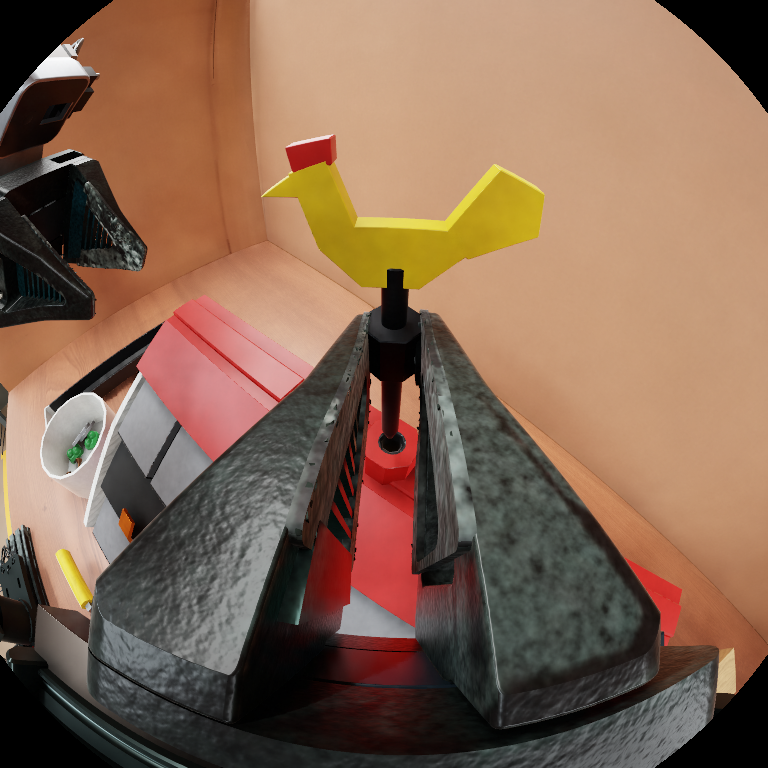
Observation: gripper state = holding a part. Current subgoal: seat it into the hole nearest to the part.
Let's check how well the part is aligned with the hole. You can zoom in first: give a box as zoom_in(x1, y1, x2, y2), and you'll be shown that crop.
zoom_in(320, 370, 430, 480)
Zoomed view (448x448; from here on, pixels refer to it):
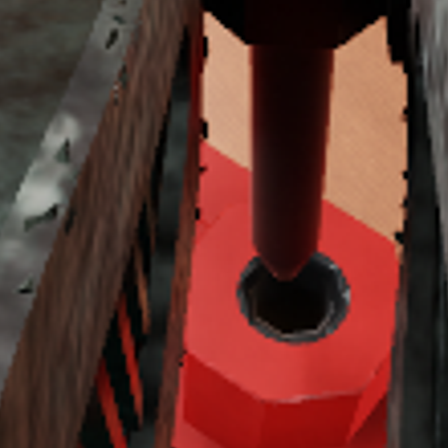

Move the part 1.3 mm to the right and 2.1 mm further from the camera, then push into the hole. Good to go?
No. Tilt the part's tail end 4° to the right, pivoting on its leading end. Then make that move, and slide it straight in.
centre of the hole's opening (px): x=293, y=293
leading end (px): x=284, y=269
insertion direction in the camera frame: [-0.07, 0.62, 0.78]
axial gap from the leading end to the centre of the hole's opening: 8.0 mm
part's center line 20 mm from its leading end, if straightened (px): x=306, y=141
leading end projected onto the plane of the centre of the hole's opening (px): x=277, y=310
